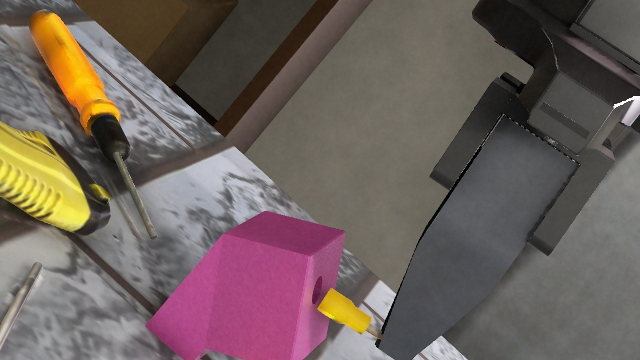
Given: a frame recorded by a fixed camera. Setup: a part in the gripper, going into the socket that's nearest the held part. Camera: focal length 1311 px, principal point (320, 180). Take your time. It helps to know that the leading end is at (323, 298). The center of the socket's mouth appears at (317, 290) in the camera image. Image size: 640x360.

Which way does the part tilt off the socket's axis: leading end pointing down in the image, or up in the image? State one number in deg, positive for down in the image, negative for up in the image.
-18
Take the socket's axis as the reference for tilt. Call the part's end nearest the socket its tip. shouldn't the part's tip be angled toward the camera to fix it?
no
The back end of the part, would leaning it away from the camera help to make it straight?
No
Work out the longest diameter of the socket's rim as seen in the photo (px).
29
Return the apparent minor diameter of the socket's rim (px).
7
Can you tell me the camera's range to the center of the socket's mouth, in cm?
40.3 cm
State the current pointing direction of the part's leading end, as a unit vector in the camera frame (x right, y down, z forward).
[-0.84, -0.54, 0.05]
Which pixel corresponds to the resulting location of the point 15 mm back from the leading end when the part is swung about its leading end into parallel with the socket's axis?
(370, 310)
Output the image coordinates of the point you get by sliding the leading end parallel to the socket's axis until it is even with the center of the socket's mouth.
(315, 296)
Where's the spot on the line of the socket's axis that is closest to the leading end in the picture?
(325, 292)
